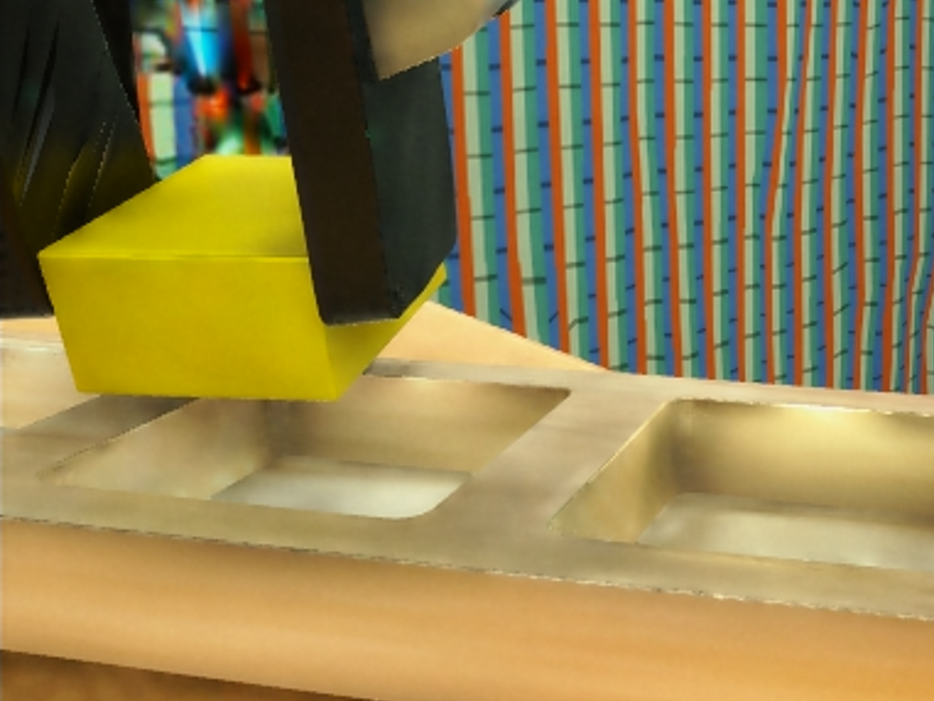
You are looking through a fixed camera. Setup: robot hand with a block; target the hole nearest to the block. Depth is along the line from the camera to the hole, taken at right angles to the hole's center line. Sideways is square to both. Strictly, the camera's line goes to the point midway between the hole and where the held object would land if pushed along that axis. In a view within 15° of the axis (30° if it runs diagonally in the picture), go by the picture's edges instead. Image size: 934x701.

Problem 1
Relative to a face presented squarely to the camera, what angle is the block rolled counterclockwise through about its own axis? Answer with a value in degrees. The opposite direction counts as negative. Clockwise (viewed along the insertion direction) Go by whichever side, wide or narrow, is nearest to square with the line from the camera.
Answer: -30
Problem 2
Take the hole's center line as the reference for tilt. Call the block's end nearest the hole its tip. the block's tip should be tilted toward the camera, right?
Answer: yes
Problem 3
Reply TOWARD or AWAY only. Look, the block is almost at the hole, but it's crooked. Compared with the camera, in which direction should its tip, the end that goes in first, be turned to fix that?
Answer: TOWARD
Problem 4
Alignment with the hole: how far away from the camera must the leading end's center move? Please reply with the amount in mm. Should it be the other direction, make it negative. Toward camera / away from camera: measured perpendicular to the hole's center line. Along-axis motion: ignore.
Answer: -16.4
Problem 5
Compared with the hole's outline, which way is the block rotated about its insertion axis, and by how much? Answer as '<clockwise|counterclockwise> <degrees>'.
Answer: counterclockwise 6
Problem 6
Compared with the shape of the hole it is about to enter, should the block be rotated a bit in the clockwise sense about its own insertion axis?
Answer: Yes
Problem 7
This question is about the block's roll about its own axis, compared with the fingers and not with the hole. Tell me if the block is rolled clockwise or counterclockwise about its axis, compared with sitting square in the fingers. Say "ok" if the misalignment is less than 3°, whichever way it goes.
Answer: ok
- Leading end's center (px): (278, 332)
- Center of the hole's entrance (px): (330, 431)
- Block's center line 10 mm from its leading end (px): (261, 249)
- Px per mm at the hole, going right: 10.3
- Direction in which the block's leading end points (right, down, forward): [0.02, 0.91, 0.41]
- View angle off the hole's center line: 72°
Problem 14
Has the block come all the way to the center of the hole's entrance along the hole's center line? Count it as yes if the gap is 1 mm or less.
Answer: No
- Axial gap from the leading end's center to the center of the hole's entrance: 6.8 mm
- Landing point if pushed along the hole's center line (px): (283, 390)
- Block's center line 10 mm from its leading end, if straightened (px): (271, 244)
